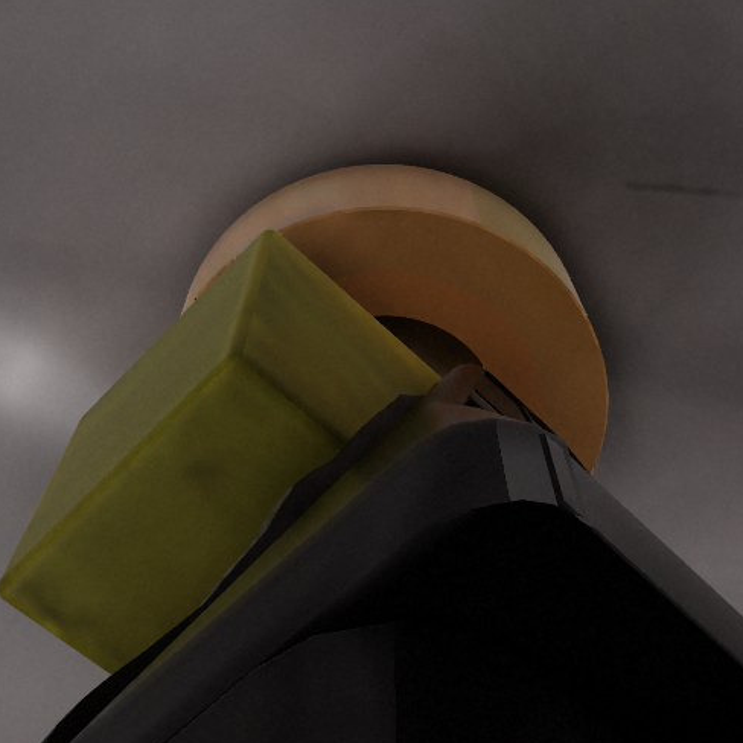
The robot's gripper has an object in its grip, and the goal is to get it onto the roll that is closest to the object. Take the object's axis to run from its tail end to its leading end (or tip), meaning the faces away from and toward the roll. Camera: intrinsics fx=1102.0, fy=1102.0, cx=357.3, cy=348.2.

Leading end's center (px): [379, 498]
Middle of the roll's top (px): [384, 420]
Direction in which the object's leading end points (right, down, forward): [0.01, -0.42, 0.91]
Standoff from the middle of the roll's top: 11.5 mm
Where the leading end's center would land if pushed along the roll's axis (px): [377, 442]
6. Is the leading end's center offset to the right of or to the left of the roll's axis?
Left
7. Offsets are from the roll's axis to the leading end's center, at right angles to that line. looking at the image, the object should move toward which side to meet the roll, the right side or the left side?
the right side
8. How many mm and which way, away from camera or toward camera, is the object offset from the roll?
2.8 mm away from the camera.
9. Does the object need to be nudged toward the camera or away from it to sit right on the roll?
Toward it
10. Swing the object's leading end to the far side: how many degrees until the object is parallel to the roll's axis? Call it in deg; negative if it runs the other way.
-1
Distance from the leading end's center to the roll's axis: 2.9 mm
